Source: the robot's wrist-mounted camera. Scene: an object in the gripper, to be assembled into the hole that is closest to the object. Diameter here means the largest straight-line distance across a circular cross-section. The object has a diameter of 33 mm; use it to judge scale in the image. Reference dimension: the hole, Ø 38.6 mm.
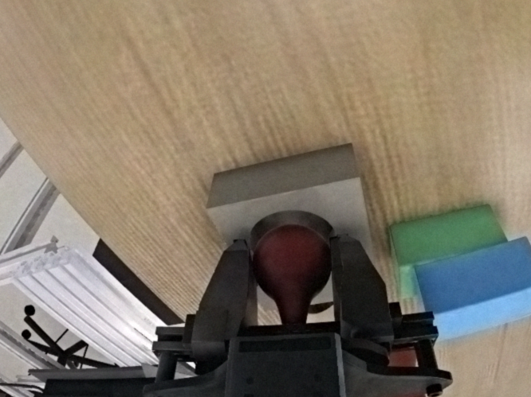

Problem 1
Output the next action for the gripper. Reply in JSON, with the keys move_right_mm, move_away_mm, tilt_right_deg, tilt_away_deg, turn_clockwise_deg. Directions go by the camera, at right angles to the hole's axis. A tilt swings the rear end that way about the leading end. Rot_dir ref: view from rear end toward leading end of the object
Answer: {"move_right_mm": 0.4, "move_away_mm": 1.8, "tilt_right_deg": -1, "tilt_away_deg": 3, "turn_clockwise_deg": 0}

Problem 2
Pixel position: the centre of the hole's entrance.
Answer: [292, 242]

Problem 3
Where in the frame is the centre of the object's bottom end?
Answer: [291, 247]

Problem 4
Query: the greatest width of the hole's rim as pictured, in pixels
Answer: 87 px

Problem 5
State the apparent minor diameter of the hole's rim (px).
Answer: 59 px

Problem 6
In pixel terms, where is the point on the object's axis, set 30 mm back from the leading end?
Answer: [293, 303]

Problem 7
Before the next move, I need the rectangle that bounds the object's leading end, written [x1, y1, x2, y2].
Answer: [257, 222, 326, 270]

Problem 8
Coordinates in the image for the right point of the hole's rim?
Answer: [336, 241]

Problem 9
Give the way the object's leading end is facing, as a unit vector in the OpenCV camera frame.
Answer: [0.00, -0.61, 0.79]

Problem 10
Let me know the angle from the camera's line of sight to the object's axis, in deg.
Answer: 45 degrees

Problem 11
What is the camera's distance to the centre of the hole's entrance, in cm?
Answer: 17.3 cm

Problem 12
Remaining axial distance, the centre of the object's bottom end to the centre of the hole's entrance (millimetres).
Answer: 4.9 mm

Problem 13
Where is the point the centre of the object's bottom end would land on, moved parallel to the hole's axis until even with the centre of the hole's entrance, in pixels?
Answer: [291, 239]

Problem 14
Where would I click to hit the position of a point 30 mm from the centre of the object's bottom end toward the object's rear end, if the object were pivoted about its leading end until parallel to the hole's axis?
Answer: [291, 306]

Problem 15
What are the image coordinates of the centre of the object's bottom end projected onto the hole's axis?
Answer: [292, 250]

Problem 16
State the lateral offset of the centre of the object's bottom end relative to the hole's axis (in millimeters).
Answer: 1.8 mm
